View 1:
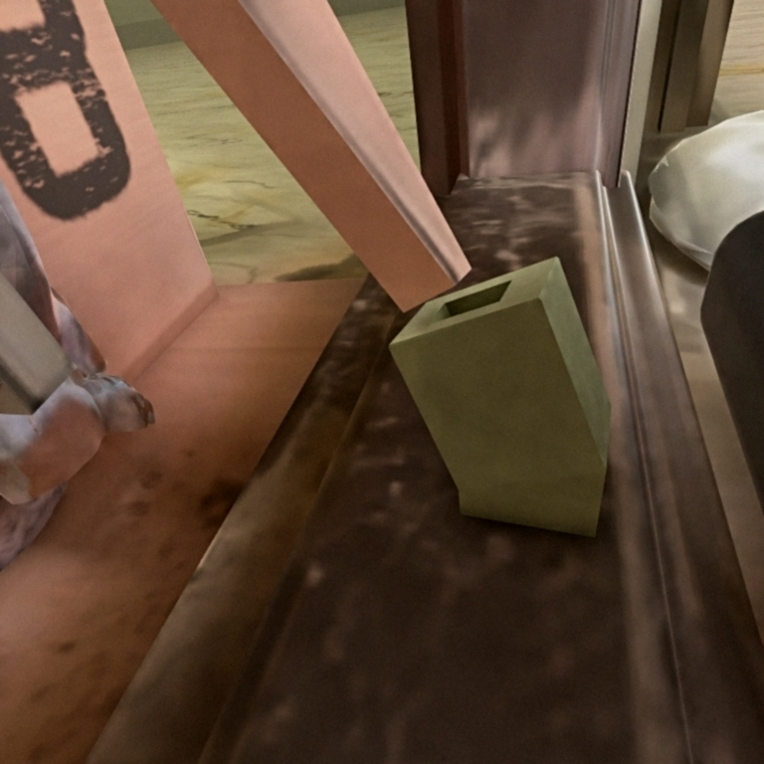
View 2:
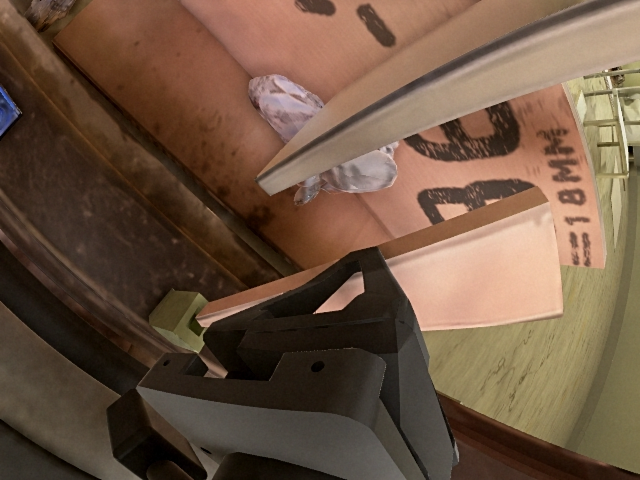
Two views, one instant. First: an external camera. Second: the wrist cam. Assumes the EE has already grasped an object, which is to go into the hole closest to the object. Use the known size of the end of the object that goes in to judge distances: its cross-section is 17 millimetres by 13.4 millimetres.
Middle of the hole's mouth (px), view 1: (469, 302)
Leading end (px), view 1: (436, 291)
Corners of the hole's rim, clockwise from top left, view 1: (444, 302), (512, 279), (499, 301), (426, 325)
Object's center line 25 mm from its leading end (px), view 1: (374, 198)
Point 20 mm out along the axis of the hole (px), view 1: (435, 221)
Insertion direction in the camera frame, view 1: [0.43, 0.85, 0.31]
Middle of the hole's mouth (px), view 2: (198, 321)
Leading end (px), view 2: (204, 314)
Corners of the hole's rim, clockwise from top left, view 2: (198, 306), (211, 317), (199, 337), (185, 325)
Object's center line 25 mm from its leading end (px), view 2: (227, 312)
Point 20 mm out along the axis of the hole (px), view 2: (213, 324)
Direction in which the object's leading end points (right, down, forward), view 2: [-0.85, 0.22, 0.48]
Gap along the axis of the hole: 5.5 mm
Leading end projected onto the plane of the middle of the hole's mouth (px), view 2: (200, 313)
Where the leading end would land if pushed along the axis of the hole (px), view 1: (445, 312)
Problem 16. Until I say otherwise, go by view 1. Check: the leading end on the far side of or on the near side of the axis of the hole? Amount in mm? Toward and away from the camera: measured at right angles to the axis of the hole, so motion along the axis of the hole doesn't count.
0.4 mm to the far side
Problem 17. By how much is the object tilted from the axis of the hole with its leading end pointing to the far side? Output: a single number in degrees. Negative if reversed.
-3
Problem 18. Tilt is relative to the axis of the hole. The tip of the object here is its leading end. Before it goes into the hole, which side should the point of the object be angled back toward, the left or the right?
It should be angled back toward the left.
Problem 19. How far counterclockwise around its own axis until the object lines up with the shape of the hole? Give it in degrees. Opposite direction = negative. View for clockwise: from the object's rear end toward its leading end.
14
